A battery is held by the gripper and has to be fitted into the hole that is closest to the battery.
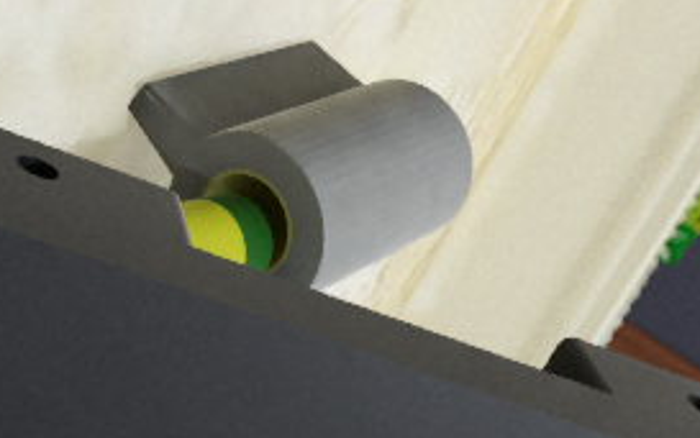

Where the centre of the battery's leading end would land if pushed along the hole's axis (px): (236, 239)
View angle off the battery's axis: 34.7 degrees
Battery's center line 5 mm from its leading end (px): (213, 245)
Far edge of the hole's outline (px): (204, 241)
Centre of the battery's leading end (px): (232, 240)
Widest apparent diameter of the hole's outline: 105 px
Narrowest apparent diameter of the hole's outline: 85 px
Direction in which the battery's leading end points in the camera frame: [0.54, -0.19, 0.82]
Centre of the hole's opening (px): (243, 224)

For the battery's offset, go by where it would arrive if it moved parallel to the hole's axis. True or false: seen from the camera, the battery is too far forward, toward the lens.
False

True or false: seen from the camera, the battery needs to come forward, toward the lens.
True

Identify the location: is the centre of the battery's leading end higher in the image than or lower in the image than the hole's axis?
Lower

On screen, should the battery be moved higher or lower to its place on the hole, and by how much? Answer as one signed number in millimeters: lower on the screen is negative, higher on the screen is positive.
+2 mm
